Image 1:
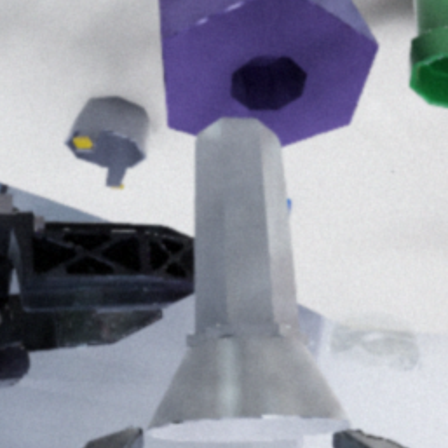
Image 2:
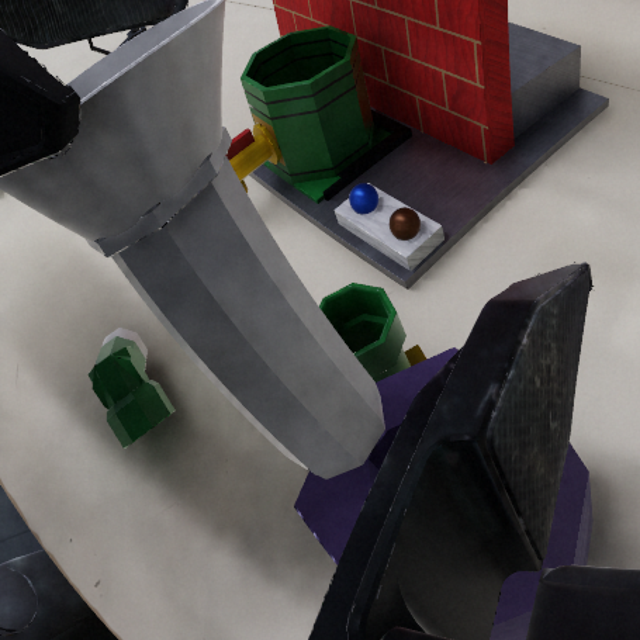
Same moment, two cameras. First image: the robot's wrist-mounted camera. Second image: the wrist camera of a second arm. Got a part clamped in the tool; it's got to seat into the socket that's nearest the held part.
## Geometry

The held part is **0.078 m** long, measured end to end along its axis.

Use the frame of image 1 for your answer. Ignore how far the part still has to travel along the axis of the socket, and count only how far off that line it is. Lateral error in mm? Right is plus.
-13.0 mm
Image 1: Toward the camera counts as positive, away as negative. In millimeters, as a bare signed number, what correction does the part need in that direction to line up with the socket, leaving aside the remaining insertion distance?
-4.6
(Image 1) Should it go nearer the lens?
No
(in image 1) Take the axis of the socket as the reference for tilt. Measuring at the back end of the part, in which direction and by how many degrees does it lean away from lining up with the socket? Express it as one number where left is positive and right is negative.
+5°
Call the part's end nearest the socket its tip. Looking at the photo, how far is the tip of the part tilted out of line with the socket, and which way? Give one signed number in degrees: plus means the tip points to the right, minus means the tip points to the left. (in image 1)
5°
